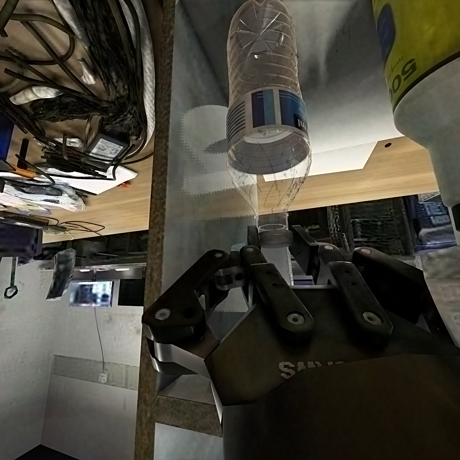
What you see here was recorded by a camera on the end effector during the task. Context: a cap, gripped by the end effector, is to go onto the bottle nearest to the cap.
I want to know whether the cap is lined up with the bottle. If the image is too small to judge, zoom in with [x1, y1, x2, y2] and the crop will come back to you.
[220, 180, 320, 280]
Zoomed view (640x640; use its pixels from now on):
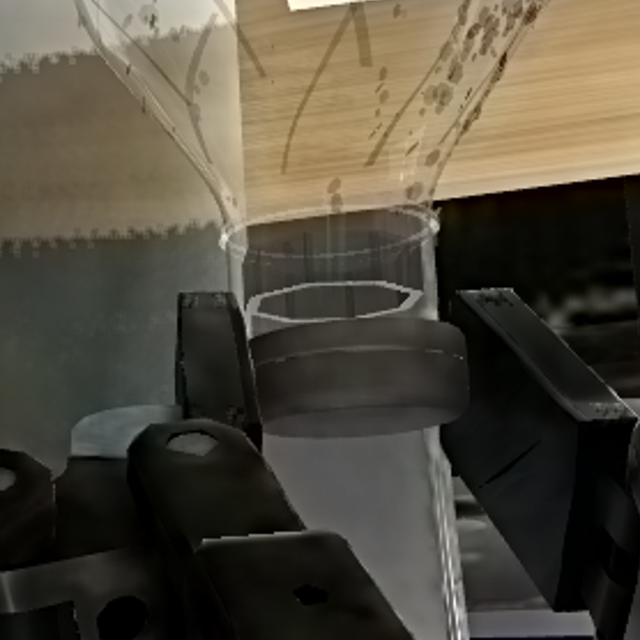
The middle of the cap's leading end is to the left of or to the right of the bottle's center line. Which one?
right
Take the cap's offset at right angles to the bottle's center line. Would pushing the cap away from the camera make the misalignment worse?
Yes
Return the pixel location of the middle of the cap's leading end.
(349, 343)
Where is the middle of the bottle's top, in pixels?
(331, 303)
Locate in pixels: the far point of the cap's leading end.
(350, 364)
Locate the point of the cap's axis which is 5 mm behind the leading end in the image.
(352, 384)
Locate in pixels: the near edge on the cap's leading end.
(348, 317)
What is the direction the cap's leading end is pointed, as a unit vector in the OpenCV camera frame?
[-0.03, -0.97, 0.24]
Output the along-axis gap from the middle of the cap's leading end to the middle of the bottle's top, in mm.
4
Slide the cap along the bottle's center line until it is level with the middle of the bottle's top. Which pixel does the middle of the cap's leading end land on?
(346, 307)
